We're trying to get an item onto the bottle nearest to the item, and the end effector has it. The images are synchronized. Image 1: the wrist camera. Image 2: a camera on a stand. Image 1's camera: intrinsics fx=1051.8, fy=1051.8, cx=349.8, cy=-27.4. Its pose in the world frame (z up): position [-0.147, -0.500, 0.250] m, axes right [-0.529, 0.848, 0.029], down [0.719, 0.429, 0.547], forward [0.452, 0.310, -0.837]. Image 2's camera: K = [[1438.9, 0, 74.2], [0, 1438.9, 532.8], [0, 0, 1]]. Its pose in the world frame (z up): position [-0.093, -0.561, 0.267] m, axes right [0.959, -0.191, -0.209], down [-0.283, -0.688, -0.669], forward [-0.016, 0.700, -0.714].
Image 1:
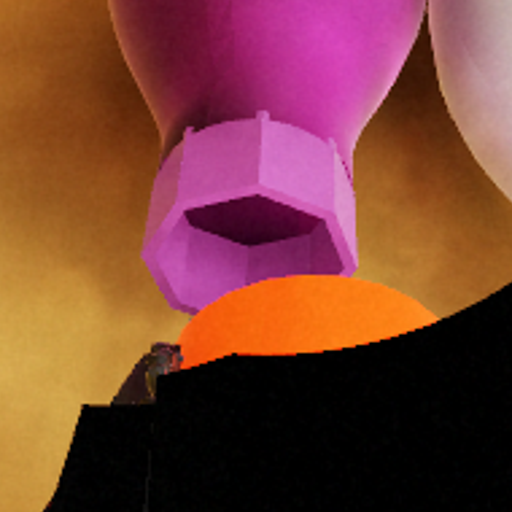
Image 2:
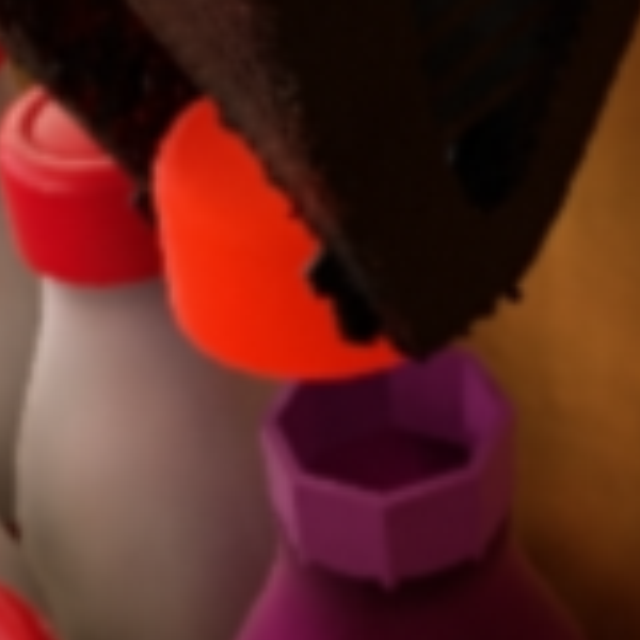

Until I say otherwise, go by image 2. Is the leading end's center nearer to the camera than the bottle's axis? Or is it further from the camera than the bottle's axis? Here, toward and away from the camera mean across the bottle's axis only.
further
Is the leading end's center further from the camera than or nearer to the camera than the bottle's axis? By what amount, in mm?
6.3 mm further
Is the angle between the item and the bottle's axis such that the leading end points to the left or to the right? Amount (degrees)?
1 deg left
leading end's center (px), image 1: (314,370)
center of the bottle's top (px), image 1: (250,262)
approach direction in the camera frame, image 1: [-0.03, -0.55, 0.84]
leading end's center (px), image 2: (327,274)
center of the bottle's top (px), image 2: (384,414)
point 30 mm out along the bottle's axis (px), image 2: (365,158)
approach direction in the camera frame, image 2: [0.21, 0.67, 0.71]
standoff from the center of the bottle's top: 13.4 mm
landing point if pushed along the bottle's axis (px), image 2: (338,377)
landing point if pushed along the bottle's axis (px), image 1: (314,271)
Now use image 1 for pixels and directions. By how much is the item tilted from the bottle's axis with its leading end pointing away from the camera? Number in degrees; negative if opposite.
-1
